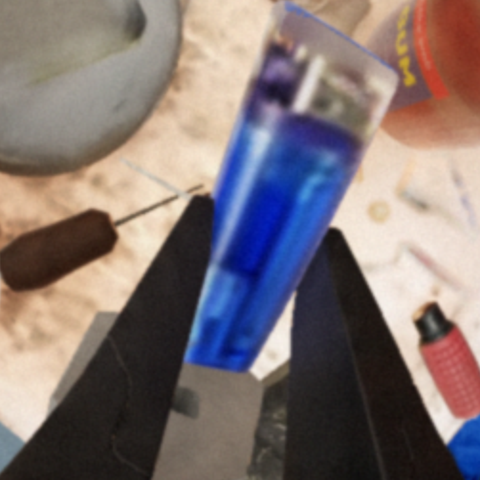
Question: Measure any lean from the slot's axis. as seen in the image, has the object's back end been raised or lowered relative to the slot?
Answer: it's been raised.

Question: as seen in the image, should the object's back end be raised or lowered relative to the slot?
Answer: it should be lowered.

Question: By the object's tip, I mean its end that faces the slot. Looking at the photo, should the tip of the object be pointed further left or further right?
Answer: It should be pointed further left.

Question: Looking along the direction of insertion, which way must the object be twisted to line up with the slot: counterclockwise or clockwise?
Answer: clockwise

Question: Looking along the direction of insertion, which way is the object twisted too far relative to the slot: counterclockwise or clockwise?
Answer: counterclockwise

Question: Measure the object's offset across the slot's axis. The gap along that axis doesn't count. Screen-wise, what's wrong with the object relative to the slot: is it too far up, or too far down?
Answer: It's too far down on the screen.

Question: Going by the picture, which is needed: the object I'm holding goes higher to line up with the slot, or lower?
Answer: higher
